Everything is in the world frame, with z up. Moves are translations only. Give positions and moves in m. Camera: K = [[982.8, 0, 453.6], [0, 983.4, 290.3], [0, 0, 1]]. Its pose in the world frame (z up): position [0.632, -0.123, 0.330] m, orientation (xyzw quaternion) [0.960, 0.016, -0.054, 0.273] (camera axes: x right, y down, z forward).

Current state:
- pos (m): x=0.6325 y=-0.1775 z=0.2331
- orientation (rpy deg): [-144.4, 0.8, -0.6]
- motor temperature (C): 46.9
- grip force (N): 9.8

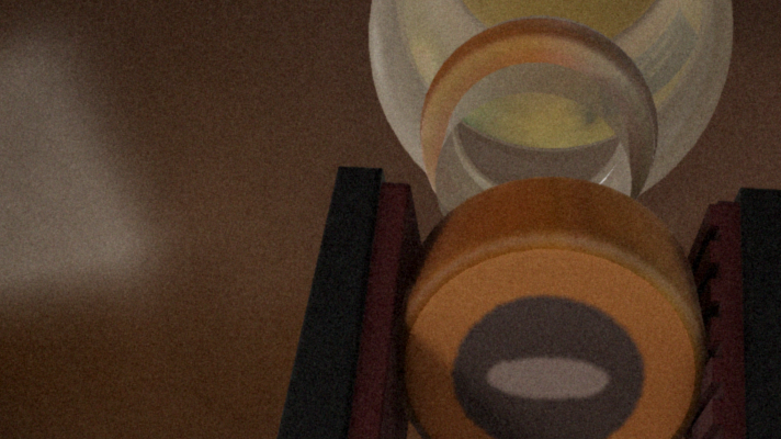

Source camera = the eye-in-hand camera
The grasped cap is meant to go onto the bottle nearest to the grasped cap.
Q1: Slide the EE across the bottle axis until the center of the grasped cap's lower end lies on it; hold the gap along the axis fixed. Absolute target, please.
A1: x=0.6292 y=-0.1744 z=0.2331
